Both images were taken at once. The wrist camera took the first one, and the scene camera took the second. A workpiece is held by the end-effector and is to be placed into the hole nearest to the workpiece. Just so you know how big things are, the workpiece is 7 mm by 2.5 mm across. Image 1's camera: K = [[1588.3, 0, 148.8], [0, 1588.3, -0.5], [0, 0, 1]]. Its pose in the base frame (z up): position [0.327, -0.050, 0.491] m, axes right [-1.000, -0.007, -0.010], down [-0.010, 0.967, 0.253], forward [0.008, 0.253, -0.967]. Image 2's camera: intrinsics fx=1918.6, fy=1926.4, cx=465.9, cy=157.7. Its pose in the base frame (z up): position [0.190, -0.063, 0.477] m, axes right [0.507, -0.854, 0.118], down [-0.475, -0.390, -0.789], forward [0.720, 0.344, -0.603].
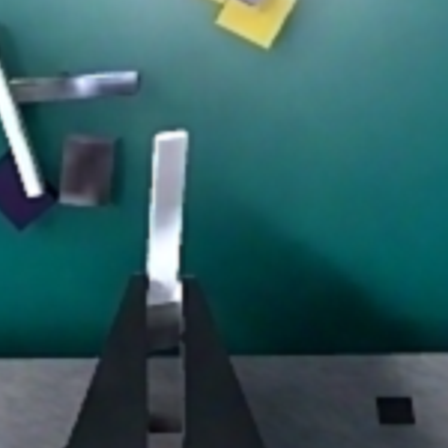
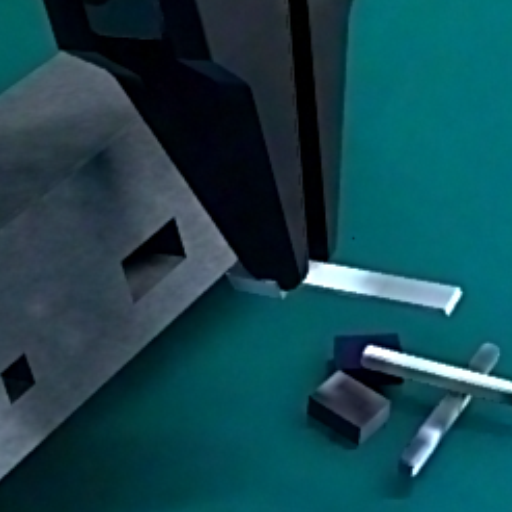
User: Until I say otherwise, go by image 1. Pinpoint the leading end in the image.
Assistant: (160, 340)
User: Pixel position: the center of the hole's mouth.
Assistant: (180, 412)
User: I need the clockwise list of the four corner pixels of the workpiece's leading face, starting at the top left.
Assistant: (125, 337), (187, 326), (194, 343), (131, 354)
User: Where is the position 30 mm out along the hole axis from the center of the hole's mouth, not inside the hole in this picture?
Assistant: (176, 213)
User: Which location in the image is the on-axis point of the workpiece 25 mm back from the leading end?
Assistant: (171, 163)
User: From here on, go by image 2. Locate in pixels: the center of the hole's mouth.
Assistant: (154, 259)
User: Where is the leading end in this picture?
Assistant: (247, 259)
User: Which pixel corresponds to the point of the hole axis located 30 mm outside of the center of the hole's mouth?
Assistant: (371, 289)
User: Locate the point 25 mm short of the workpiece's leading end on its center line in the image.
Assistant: (427, 292)
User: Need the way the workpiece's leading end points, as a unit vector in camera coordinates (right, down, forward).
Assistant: [-0.82, -0.11, 0.56]
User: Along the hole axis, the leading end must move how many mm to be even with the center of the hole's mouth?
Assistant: 12.0 mm
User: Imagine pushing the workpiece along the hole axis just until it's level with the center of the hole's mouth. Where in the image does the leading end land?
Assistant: (164, 248)
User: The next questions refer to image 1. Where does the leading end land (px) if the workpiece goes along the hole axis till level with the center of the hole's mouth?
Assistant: (162, 415)
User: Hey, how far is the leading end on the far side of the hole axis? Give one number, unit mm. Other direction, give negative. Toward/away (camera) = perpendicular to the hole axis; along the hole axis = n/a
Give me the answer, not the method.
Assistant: -0.3
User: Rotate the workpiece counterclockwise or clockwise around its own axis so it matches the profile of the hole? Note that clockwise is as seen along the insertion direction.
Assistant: Clockwise
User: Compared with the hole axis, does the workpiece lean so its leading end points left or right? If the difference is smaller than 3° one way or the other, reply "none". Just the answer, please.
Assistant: Left
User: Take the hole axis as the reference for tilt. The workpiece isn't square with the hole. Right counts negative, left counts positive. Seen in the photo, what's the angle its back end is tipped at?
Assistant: -4°
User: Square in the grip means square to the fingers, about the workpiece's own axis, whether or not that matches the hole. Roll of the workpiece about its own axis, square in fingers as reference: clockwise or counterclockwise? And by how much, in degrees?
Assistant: Counterclockwise, 16°
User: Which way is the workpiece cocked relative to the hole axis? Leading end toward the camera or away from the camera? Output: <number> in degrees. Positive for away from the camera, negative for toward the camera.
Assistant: 0
